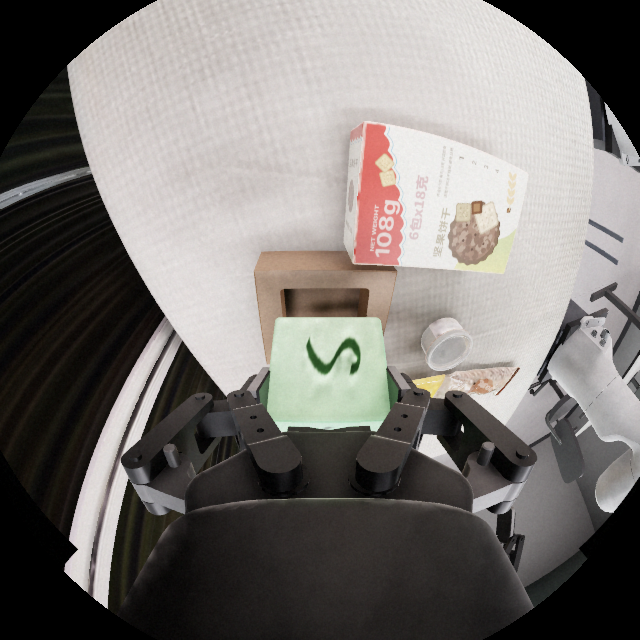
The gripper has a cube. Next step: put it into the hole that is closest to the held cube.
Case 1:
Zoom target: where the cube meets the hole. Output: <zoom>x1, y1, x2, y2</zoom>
<zoom>230, 200, 480, 450</zoom>
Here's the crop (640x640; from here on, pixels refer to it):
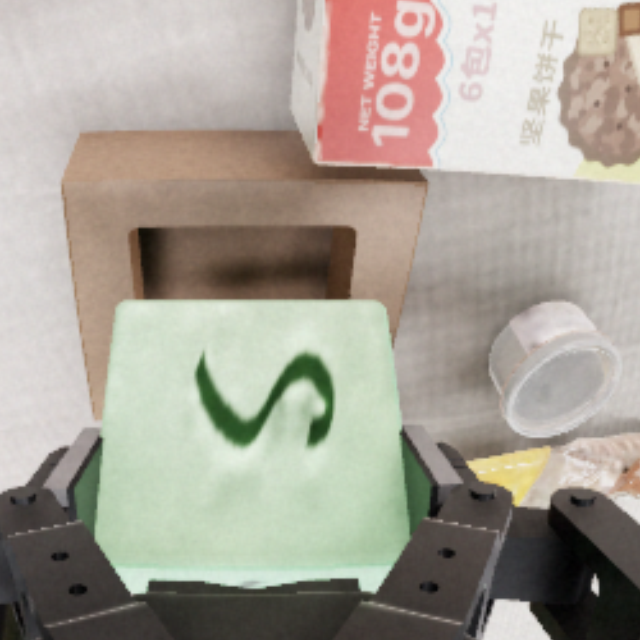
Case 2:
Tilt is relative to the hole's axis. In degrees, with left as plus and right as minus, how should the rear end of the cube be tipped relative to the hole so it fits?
-6°
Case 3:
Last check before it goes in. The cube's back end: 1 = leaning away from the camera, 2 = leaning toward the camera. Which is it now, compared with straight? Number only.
1
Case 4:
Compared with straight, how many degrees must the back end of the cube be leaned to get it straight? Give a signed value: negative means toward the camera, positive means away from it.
-19°
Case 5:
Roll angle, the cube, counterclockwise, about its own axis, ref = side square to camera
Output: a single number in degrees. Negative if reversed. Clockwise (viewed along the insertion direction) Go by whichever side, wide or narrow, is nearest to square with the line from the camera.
-1
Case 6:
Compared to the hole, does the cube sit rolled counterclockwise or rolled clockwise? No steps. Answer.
Counterclockwise
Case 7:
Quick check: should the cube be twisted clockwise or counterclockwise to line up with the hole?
clockwise
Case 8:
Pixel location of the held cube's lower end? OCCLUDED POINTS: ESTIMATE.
(252, 361)
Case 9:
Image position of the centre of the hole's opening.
(243, 316)
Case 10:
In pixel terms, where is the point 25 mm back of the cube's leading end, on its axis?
(253, 438)
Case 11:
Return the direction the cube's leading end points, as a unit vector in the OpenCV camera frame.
[0.01, -0.83, 0.56]
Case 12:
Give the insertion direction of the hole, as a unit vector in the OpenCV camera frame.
[-0.07, -0.59, 0.80]
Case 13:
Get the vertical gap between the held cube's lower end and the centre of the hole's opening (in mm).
26.7
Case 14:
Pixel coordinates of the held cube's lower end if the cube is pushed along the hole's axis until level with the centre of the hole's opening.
(244, 309)
